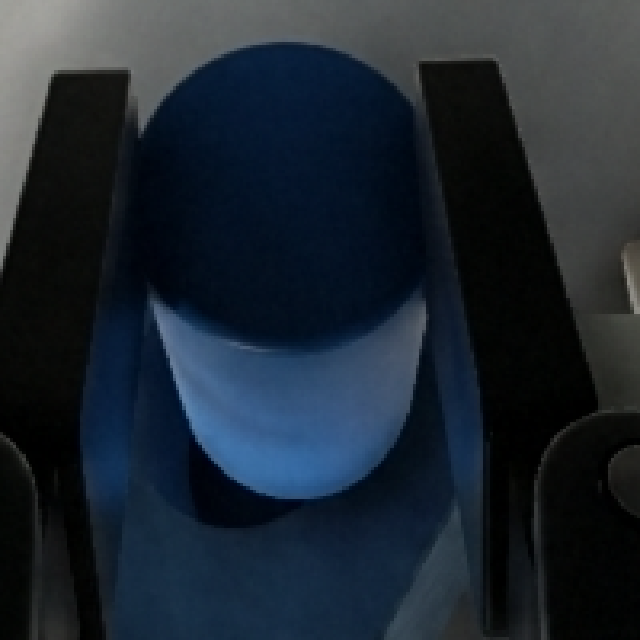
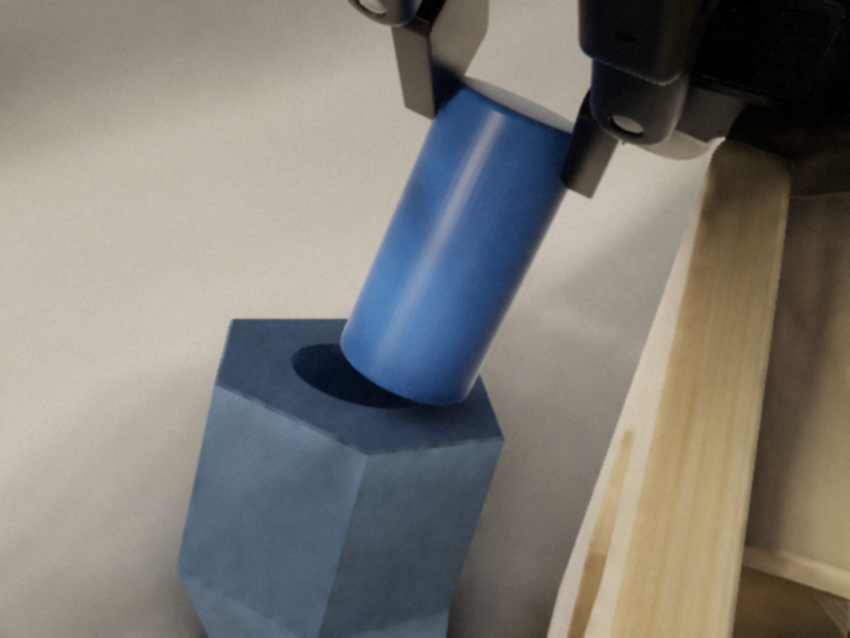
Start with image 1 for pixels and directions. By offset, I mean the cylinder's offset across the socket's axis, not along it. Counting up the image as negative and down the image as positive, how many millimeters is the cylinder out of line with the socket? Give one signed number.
-1.3 mm
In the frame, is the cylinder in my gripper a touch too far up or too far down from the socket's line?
up
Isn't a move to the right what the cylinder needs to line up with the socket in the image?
No
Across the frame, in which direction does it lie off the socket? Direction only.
right
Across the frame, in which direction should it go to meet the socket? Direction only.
left
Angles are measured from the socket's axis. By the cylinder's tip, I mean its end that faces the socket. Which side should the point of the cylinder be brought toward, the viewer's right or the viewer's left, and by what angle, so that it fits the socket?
The viewer's right, 8°
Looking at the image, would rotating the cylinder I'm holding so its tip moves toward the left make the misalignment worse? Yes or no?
Yes
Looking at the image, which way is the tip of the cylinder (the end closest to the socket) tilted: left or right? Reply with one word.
left
